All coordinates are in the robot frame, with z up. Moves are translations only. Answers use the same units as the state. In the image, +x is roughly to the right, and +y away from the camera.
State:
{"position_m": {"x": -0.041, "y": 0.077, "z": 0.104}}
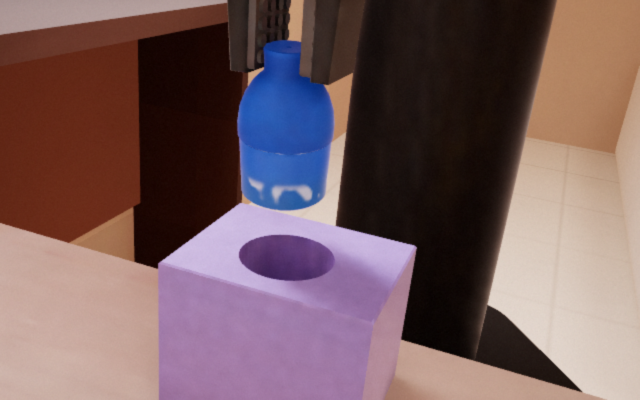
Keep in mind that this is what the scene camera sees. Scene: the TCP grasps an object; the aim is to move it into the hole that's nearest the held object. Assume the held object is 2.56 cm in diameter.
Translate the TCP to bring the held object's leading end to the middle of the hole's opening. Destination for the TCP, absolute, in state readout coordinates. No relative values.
{"x": -0.039, "y": 0.071, "z": 0.086}
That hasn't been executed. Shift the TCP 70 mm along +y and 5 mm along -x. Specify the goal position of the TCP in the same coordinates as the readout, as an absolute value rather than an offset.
{"x": -0.046, "y": 0.147, "z": 0.104}
